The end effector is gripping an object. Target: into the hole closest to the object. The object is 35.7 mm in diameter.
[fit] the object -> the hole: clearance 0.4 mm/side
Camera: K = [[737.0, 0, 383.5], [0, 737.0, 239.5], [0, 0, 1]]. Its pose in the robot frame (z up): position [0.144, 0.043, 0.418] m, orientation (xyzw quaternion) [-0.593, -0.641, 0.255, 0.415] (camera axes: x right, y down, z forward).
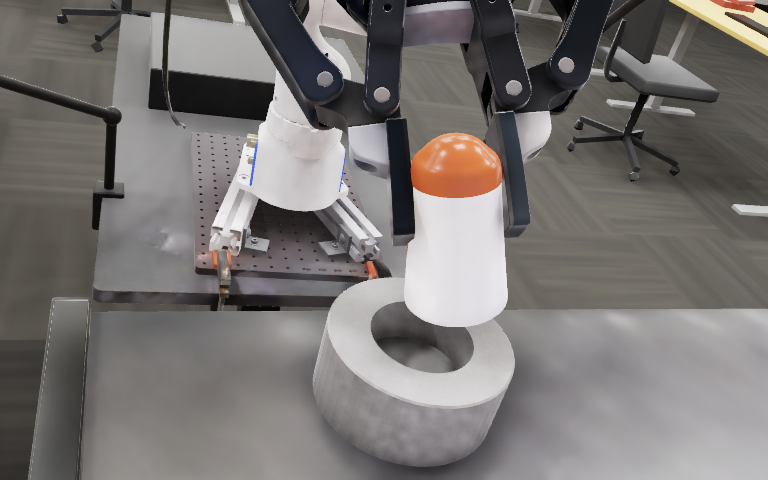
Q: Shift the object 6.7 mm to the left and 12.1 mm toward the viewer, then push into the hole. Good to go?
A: No. Swing the object's back end 16° to the right, pivoting on its bottom. Then make that move, and push it straight in.

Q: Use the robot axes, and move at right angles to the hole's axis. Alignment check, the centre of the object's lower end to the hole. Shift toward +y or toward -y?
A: -y

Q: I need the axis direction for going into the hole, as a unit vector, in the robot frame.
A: [0.00, 0.00, -1.00]

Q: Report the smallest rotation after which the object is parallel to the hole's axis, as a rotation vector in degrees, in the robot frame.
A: [-16, 5, 0]

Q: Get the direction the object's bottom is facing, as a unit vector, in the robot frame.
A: [0.09, 0.27, -0.96]
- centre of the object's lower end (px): (455, 300)
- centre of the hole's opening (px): (422, 335)
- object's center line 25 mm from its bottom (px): (455, 236)
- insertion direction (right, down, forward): [-0.23, 0.82, 0.52]
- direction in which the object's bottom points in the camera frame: [0.04, 0.88, 0.47]
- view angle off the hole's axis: 52°
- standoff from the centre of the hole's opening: 10.1 mm
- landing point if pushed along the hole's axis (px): (447, 322)
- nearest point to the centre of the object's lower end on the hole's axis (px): (430, 312)
